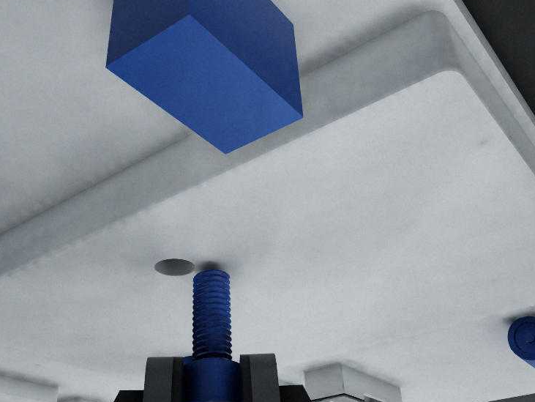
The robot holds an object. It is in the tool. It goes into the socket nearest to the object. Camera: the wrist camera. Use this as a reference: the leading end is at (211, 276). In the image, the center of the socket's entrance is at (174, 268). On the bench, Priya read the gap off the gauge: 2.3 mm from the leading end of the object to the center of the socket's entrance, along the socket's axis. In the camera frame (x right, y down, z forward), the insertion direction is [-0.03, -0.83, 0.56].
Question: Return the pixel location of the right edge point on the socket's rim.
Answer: (194, 268)
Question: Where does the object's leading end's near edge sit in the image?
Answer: (212, 268)
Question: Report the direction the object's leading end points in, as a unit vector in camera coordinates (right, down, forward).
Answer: [-0.03, -0.80, 0.59]
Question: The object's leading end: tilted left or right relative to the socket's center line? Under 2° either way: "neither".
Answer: neither
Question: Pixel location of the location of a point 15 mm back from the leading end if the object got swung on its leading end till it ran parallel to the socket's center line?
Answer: (211, 343)
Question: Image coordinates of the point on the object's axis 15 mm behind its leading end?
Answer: (211, 342)
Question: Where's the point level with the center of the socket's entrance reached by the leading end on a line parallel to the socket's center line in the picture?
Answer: (211, 267)
